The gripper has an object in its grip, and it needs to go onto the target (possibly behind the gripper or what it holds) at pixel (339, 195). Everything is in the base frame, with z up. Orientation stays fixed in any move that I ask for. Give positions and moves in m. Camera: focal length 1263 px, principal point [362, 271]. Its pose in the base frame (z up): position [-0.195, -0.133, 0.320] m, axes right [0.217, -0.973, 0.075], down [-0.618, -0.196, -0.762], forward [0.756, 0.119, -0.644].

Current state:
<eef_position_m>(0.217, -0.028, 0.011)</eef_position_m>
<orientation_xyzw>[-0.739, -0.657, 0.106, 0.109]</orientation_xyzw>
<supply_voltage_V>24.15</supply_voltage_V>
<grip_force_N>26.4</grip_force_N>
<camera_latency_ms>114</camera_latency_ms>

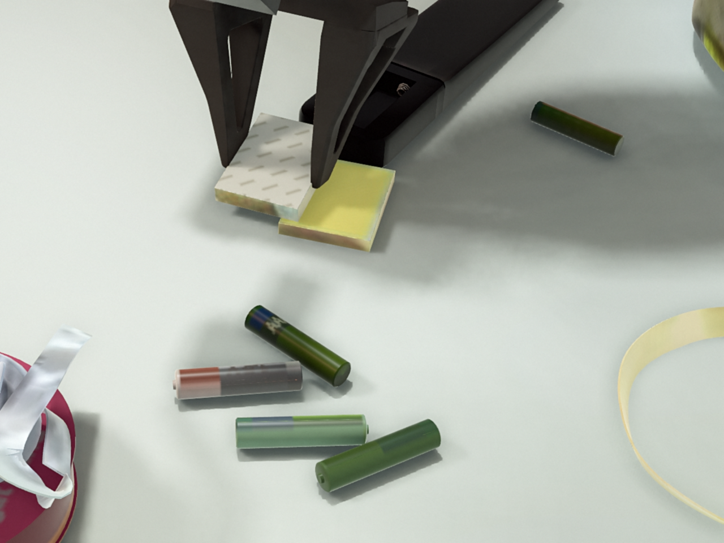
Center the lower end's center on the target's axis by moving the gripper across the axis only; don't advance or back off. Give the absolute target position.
(0.214, -0.055, 0.011)
